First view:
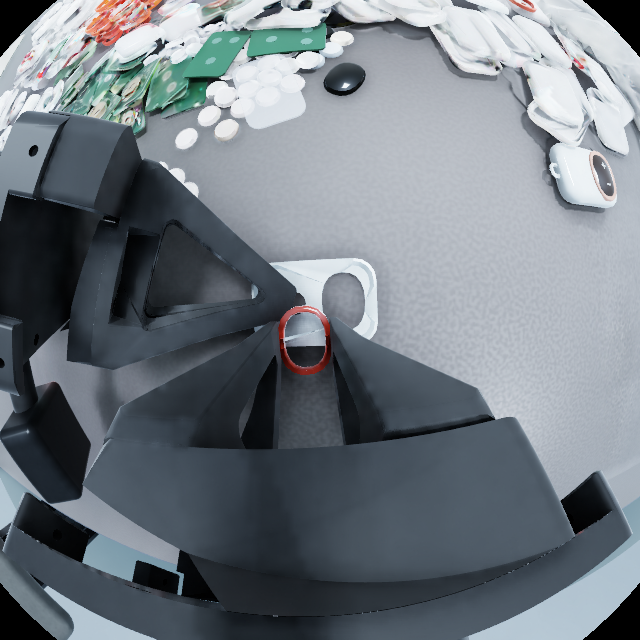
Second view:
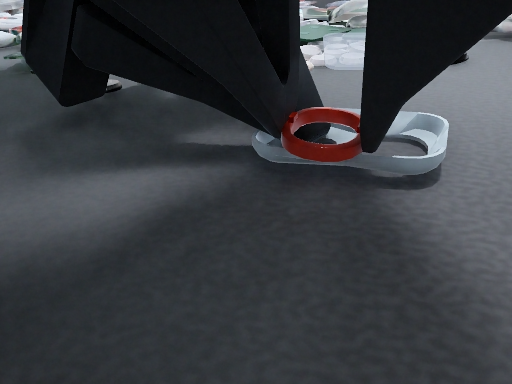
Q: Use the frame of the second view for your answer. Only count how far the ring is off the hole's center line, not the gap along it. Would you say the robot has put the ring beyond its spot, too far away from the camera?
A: No
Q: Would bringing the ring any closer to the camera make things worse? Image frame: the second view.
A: Yes
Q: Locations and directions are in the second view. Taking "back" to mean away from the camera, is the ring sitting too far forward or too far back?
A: too far forward
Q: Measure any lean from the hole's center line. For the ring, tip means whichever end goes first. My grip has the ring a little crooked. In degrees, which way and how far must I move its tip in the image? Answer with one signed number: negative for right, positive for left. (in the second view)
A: -5°
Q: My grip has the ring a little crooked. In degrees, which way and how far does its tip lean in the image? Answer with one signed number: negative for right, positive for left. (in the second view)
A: 5°
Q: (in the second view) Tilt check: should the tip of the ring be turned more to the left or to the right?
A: right
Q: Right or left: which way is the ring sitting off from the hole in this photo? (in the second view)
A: left
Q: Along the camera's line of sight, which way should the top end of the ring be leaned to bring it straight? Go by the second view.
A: Away from the camera
